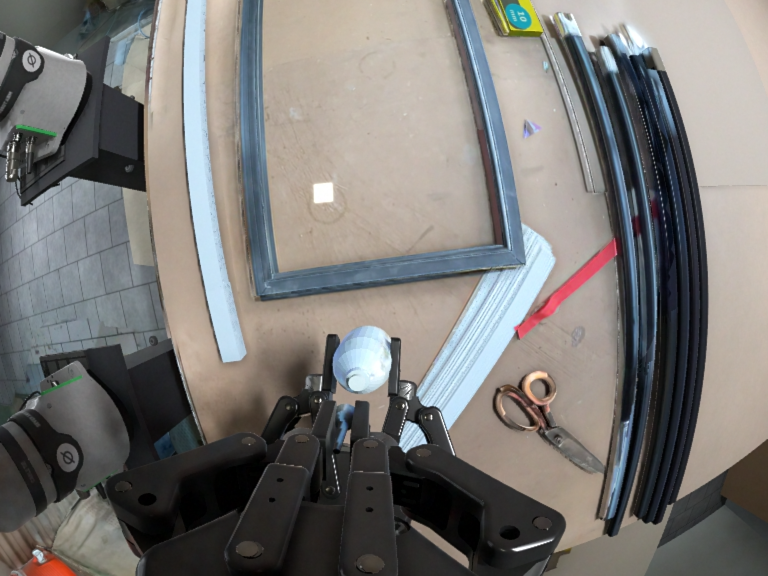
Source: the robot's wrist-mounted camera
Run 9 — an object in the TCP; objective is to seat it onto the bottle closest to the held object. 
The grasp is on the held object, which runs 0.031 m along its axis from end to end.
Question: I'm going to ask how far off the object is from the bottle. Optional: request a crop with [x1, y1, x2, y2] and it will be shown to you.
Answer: [250, 360, 380, 490]
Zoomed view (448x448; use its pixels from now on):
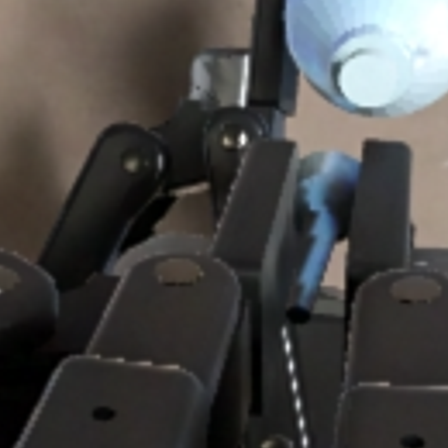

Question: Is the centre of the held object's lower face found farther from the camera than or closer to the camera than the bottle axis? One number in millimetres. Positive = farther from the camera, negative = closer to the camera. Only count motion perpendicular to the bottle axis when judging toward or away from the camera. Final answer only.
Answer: +8

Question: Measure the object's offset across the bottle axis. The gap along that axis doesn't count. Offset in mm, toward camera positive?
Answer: -8 mm

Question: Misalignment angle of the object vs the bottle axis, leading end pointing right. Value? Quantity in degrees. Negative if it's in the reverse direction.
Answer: 0
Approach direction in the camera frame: [0.03, -0.10, 0.99]
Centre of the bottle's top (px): [367, 81]
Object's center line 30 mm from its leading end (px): [298, 304]
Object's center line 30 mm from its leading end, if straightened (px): [296, 301]
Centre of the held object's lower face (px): [330, 190]
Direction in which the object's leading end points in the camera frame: [0.03, -0.11, 0.99]
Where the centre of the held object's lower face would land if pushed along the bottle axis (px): [350, 122]
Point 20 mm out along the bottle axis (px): [352, 132]
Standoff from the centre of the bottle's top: 24 mm
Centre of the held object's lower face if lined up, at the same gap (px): [348, 145]
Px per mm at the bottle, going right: 6.3
